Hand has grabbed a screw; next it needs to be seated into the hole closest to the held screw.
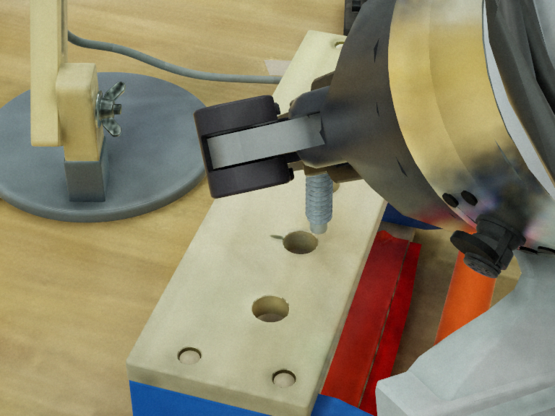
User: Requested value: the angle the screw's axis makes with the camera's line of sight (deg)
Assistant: 49°

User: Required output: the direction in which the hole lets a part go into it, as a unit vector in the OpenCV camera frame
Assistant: [-0.01, 0.76, 0.64]

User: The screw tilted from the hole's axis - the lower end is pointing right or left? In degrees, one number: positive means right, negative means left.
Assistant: +1

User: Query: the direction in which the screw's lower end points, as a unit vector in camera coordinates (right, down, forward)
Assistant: [0.01, 0.77, 0.64]

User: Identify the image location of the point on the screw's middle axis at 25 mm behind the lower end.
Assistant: [319, 181]

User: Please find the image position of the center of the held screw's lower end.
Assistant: [318, 229]

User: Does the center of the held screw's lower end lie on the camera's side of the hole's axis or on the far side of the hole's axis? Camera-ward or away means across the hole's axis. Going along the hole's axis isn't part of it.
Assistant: far side

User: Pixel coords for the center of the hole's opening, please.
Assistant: [300, 242]

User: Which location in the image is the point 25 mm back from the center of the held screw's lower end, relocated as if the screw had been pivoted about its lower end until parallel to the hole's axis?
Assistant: [320, 181]

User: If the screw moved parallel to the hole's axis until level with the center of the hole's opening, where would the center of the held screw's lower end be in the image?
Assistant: [317, 240]
